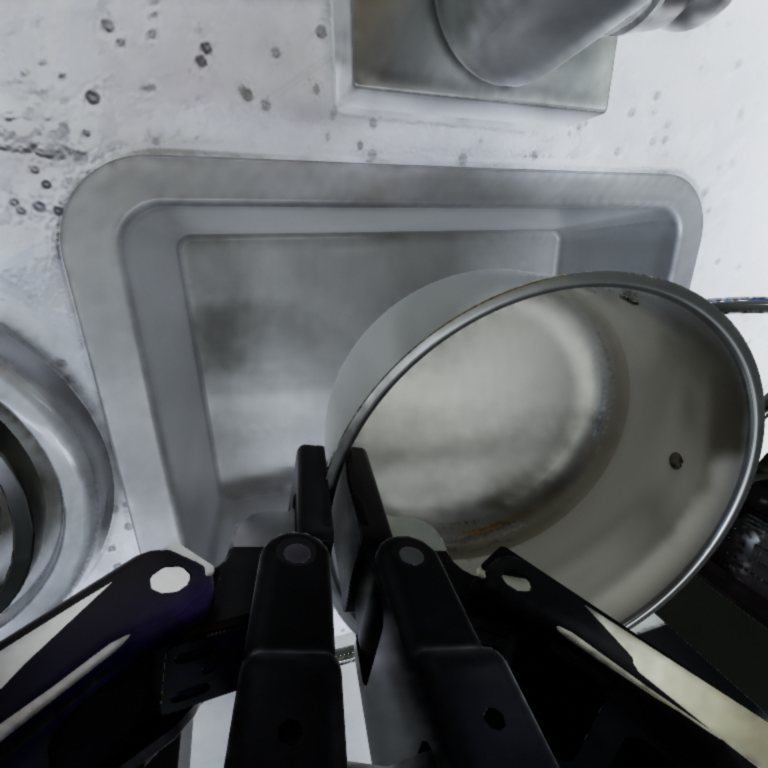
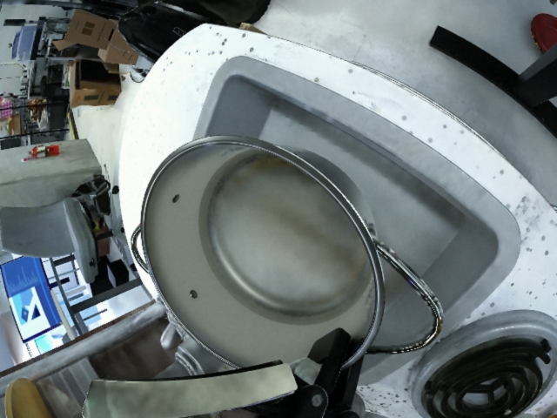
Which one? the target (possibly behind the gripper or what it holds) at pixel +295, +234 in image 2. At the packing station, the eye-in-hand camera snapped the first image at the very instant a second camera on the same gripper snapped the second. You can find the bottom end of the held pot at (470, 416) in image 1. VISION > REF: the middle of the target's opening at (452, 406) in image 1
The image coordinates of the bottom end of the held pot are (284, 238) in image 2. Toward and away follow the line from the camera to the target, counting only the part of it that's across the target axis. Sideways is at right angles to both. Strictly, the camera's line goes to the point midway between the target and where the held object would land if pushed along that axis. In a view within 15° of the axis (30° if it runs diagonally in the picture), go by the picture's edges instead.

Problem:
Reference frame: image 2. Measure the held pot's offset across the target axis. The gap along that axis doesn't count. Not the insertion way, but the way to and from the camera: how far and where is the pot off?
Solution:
0.8 mm too far from the camera
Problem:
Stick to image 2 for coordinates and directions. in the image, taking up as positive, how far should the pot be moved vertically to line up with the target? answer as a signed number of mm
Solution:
-1.6 mm
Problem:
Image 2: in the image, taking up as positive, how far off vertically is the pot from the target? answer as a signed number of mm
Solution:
+1.6 mm
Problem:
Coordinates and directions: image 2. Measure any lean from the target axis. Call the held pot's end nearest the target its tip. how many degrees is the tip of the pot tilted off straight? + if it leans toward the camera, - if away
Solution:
-5°
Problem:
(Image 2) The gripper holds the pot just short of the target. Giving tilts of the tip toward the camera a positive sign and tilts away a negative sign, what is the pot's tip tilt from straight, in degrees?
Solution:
-5°
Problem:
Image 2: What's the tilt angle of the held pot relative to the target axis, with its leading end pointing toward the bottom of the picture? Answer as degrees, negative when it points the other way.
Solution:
-7
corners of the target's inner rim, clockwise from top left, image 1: (109, 203), (687, 207), (622, 506), (198, 620)
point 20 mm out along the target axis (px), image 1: (476, 425)
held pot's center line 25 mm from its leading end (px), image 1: (496, 447)
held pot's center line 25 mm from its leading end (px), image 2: (267, 254)
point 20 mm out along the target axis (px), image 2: (280, 243)
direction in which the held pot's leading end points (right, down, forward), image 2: [0.41, -0.26, 0.87]
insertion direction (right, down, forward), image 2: [0.53, -0.21, 0.82]
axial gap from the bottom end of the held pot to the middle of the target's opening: 12.3 mm
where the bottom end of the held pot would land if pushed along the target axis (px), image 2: (293, 232)
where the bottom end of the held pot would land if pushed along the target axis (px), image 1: (455, 405)
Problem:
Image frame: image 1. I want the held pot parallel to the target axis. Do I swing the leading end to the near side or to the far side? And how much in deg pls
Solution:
5 deg to the near side
